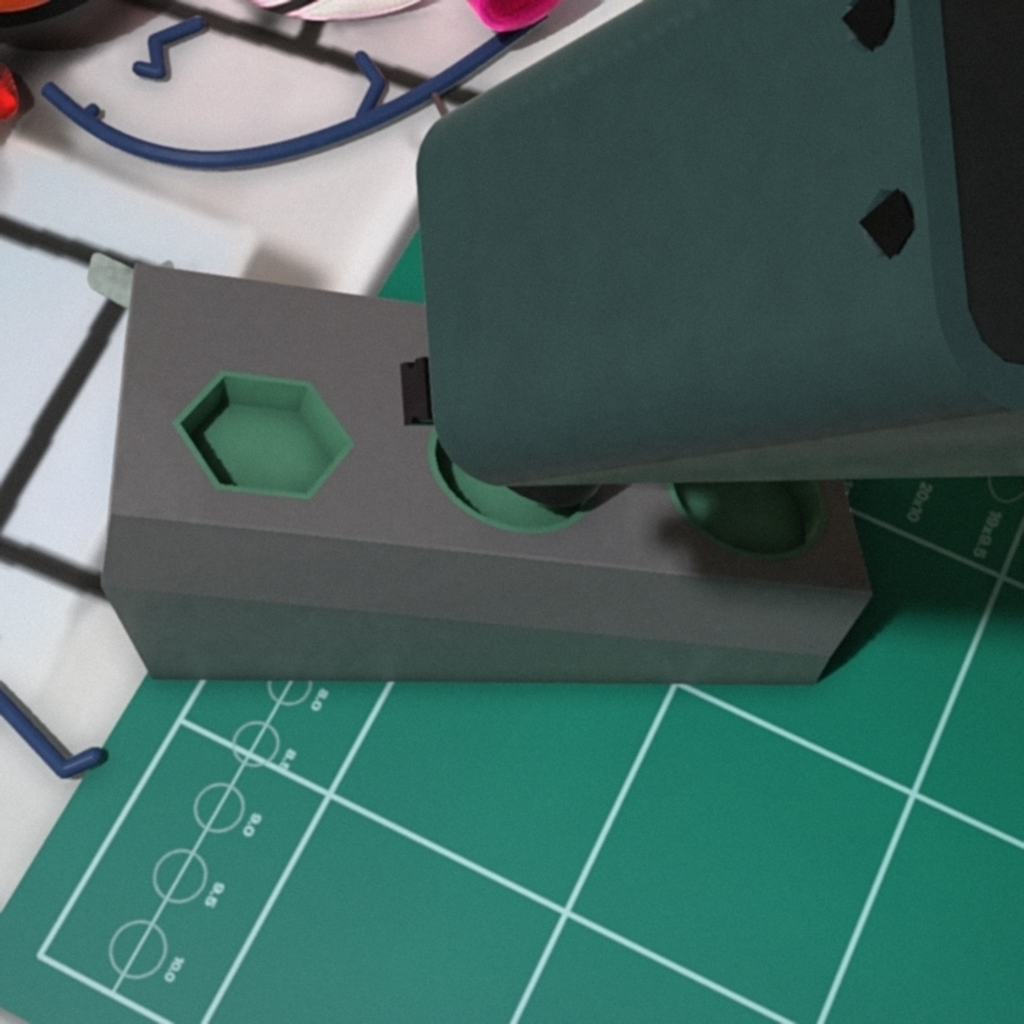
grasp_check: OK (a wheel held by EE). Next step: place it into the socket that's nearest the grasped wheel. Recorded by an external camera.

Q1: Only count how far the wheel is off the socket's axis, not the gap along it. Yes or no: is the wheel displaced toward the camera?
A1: Yes
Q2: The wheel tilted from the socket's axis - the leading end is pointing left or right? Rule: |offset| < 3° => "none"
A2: left
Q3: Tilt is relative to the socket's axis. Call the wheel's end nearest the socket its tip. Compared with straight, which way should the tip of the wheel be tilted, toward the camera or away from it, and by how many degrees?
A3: Away from the camera, 10°
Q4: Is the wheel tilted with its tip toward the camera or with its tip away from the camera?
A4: It's tilted 10° with its tip toward the camera.
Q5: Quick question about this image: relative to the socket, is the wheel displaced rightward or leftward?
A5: It's displaced rightward.
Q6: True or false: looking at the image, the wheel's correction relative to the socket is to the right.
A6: False
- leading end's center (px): [534, 458]
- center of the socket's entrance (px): [514, 463]
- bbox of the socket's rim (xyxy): [435, 403, 591, 527]
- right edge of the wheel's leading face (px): [596, 490]
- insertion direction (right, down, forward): [-0.26, 0.63, 0.73]
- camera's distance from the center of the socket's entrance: 30.7 cm
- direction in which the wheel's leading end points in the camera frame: [-0.40, 0.69, 0.60]
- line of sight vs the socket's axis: 44°
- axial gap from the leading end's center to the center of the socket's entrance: 5 mm
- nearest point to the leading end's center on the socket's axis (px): [520, 446]
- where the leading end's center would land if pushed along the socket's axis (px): [527, 476]
